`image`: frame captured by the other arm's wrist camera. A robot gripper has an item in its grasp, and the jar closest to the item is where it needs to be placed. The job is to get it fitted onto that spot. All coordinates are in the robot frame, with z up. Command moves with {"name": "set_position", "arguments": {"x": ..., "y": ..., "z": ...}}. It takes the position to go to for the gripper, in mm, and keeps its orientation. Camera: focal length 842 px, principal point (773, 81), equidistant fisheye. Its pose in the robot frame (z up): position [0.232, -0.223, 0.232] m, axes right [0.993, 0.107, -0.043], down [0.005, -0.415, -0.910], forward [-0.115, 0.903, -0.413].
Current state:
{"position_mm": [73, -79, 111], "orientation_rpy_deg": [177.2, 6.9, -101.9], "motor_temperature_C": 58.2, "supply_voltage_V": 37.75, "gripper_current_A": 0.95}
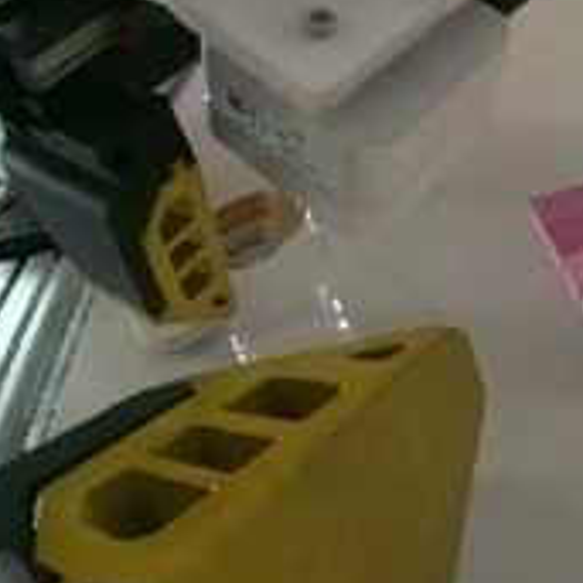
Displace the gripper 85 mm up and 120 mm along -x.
{"name": "set_position", "arguments": {"x": -47, "y": -79, "z": 196}}
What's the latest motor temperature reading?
58.2 C
